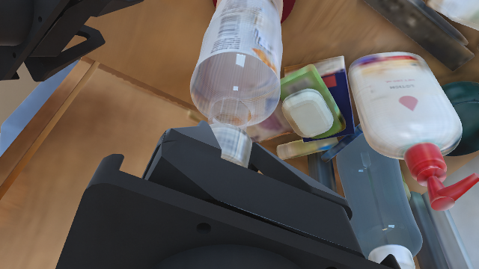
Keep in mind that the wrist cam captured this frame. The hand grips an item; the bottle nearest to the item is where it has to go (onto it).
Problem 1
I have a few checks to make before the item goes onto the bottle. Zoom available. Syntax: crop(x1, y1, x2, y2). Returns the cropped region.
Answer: crop(180, 80, 280, 180)
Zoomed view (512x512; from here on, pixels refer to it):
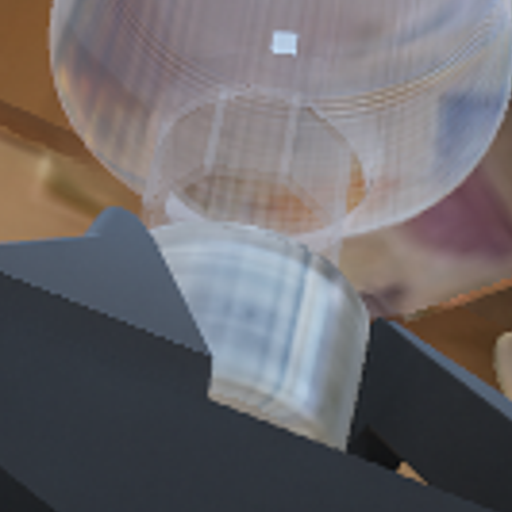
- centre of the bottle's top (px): (239, 247)
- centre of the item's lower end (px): (237, 294)
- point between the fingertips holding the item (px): (230, 313)
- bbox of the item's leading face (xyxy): [114, 216, 362, 364]
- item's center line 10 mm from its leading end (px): (219, 370)
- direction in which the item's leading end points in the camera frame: [0.16, -0.80, 0.58]

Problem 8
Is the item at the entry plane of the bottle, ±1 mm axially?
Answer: no
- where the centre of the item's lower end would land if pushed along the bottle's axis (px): (246, 243)

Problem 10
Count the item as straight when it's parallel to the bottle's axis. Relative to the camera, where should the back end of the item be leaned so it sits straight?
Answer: Toward the camera
